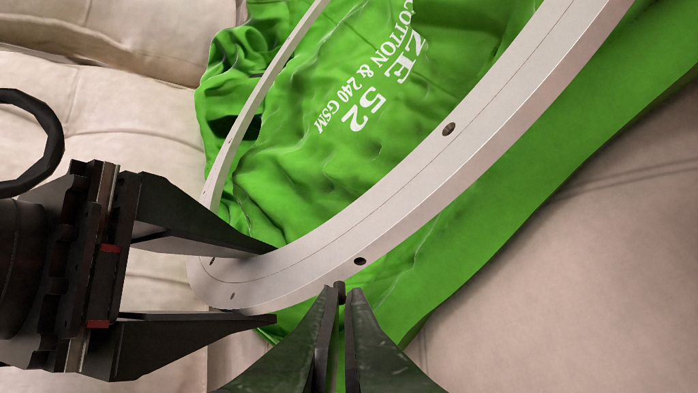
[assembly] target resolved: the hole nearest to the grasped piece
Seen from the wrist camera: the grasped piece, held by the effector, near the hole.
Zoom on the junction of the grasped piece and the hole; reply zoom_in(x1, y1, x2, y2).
zoom_in(300, 240, 400, 340)
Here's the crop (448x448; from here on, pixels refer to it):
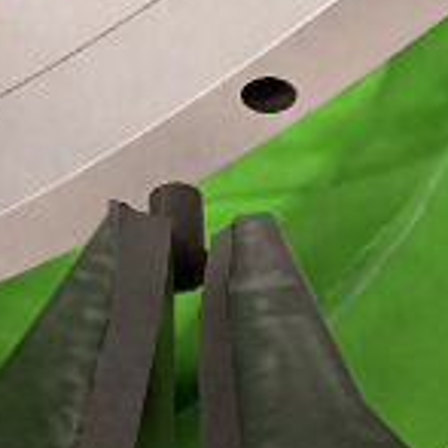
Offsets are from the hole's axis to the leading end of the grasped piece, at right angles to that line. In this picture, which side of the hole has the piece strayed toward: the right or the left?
It has strayed toward the left.
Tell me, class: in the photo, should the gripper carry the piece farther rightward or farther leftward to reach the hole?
It should carry it farther rightward.
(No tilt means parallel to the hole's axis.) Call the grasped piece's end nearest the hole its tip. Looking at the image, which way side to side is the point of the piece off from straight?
Left
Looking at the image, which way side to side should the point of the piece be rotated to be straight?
Right
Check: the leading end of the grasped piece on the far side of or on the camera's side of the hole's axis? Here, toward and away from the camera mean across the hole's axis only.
Far side
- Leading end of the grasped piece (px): [175, 199]
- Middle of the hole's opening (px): [269, 95]
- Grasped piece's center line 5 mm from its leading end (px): [177, 254]
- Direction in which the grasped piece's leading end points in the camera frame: [-0.04, -0.66, 0.75]
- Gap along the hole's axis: 9 mm
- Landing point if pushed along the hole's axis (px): [180, 104]
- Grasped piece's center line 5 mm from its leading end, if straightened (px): [173, 255]
